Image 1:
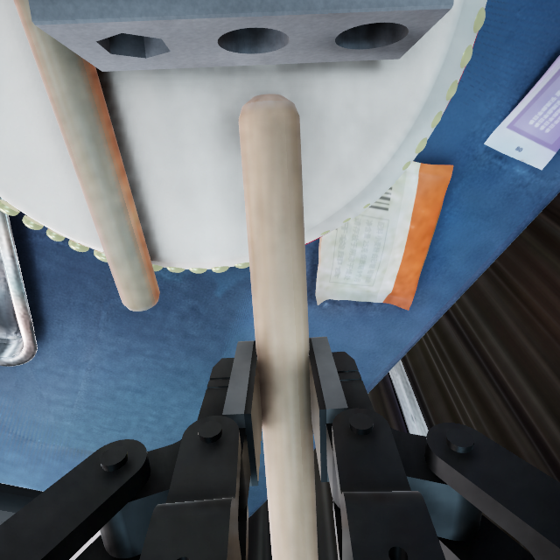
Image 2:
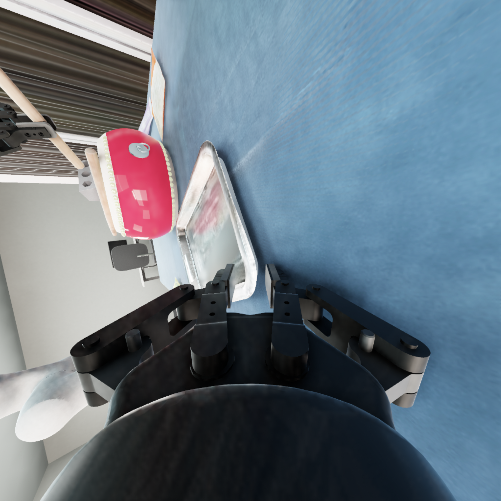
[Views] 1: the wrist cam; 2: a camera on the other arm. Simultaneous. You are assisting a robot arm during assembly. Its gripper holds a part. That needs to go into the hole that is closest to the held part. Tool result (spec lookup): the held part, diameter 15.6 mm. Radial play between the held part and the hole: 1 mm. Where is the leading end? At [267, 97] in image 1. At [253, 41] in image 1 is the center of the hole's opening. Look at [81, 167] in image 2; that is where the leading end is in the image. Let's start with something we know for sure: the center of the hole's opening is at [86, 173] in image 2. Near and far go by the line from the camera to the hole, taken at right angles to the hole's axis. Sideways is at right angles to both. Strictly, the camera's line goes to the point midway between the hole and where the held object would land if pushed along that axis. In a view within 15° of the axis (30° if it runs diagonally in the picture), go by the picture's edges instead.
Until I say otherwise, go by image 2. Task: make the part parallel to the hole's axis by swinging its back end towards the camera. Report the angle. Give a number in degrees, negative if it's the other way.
1
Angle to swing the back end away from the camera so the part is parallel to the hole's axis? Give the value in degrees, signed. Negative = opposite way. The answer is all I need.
-1
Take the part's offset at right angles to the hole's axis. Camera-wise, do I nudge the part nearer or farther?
nearer
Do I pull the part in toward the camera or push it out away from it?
Pull it in toward the camera, 2.6 mm.
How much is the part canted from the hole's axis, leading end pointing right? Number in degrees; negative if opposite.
0
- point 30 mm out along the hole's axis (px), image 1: [260, 169]
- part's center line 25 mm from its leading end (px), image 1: [273, 198]
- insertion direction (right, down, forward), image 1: [-0.05, -0.97, -0.24]
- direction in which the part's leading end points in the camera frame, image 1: [-0.06, -0.97, -0.24]
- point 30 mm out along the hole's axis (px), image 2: [74, 161]
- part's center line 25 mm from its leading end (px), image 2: [71, 156]
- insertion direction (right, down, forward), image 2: [-0.09, 0.42, 0.90]
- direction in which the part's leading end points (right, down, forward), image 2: [-0.09, 0.43, 0.90]
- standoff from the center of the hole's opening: 0.0128 m
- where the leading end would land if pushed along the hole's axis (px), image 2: [86, 172]
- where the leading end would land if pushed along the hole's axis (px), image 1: [265, 41]
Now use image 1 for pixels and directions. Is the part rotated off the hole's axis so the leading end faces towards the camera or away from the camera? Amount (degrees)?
0°
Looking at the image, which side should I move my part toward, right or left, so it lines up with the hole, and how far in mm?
Left, 2.8 mm
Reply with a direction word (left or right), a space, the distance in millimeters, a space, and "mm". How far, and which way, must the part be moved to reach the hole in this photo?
left 2.8 mm
